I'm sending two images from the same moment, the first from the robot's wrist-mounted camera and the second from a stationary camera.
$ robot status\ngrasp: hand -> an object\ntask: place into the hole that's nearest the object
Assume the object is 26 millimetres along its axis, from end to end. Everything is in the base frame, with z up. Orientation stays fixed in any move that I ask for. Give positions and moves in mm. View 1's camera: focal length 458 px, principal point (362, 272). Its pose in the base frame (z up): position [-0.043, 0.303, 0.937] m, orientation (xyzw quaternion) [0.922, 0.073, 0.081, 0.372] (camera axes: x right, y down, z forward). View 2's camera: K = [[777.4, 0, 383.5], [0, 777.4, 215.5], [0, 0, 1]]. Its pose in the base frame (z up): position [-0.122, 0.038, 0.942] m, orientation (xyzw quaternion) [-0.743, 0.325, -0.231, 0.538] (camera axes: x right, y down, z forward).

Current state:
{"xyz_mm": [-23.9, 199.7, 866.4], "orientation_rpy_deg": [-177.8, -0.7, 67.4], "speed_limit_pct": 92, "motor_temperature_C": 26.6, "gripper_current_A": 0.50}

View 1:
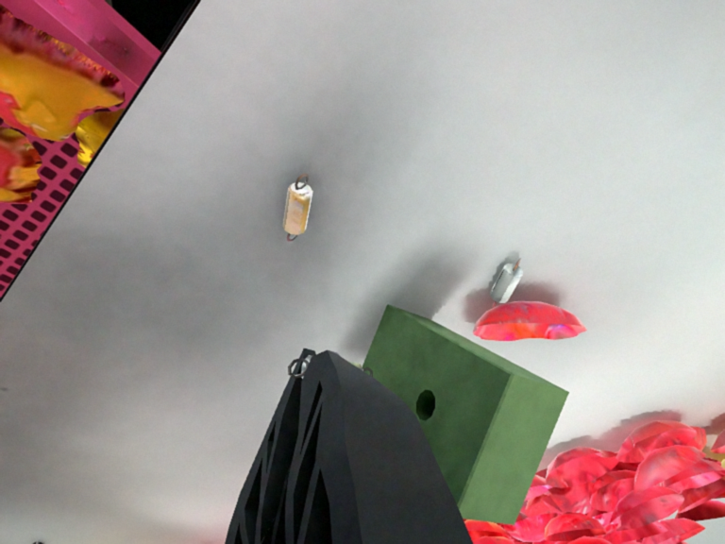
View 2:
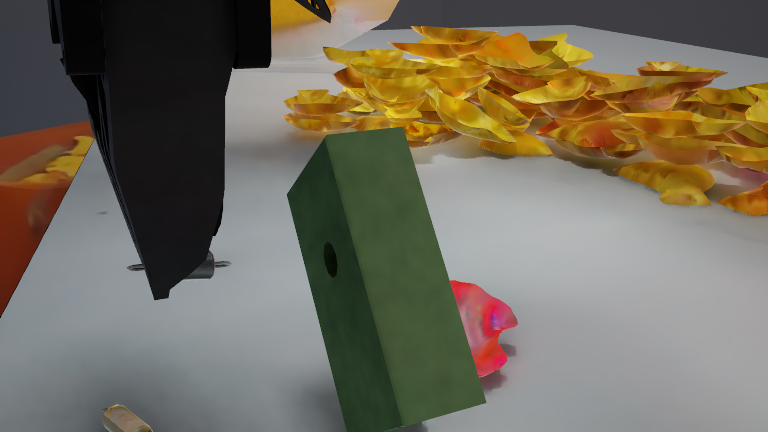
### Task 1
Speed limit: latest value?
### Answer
92%
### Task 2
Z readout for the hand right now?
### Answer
866.4
